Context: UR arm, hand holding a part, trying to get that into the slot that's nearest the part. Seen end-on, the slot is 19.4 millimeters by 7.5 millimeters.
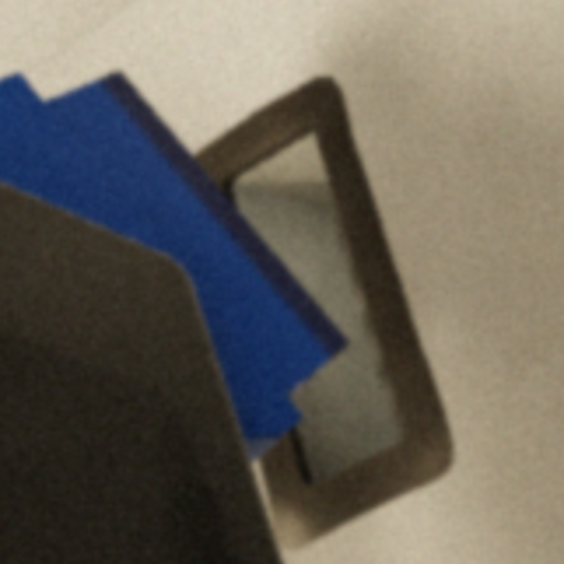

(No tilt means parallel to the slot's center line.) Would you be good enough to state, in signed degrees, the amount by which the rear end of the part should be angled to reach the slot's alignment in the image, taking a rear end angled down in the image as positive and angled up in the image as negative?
-23°
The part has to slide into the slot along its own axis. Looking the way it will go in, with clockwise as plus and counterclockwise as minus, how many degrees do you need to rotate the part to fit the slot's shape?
+11°
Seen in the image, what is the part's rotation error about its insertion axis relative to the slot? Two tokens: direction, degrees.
anticlockwise 11
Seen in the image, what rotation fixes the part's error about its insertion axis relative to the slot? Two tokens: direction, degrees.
clockwise 11
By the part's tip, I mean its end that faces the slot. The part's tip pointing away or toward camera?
away
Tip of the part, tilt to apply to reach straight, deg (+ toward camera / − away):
16°
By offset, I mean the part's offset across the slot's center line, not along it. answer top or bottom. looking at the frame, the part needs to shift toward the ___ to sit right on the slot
bottom
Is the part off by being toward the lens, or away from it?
Toward the lens, 2.0 mm.
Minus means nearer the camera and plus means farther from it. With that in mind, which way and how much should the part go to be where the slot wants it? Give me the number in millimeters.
+2.0 mm
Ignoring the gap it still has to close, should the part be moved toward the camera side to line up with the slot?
No
